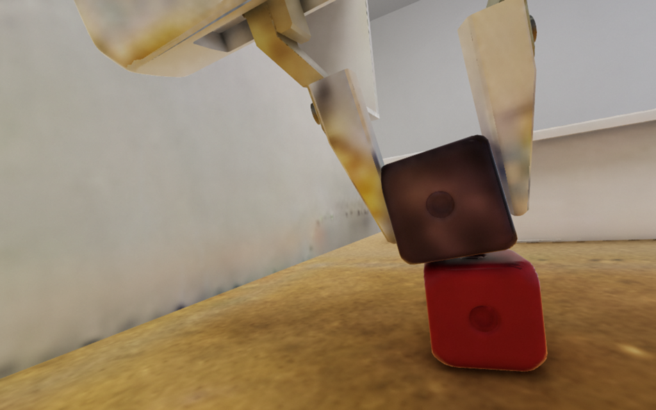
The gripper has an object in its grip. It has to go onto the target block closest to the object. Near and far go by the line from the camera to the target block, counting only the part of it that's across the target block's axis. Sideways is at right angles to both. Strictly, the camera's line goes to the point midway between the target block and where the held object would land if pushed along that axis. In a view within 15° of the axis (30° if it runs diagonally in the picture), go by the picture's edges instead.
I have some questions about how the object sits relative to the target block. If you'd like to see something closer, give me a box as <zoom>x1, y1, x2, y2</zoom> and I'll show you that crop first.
<zoom>360, 110, 560, 310</zoom>
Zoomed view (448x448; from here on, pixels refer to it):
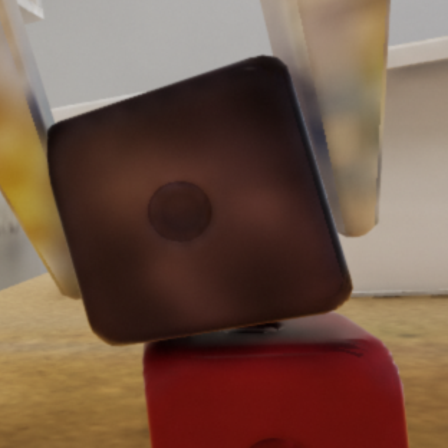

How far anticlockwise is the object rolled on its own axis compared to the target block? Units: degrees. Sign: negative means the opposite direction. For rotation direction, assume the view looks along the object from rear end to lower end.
-10

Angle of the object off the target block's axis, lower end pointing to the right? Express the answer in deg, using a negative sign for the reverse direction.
9

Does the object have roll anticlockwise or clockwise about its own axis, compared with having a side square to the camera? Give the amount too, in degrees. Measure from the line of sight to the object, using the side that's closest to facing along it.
8 deg clockwise

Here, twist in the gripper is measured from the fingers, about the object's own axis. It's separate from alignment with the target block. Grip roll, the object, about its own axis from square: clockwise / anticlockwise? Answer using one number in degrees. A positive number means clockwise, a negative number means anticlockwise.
10

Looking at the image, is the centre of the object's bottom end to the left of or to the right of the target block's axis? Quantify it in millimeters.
3 mm left

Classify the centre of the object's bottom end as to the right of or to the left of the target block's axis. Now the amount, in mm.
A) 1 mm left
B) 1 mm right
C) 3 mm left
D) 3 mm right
C

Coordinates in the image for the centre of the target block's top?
(249, 326)

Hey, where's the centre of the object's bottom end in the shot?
(225, 309)

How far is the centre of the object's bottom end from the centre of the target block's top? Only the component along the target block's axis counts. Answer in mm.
3 mm

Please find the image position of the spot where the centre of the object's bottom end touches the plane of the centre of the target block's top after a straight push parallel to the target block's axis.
(227, 328)

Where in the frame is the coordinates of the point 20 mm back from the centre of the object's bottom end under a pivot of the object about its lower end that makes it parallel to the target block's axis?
(212, 186)
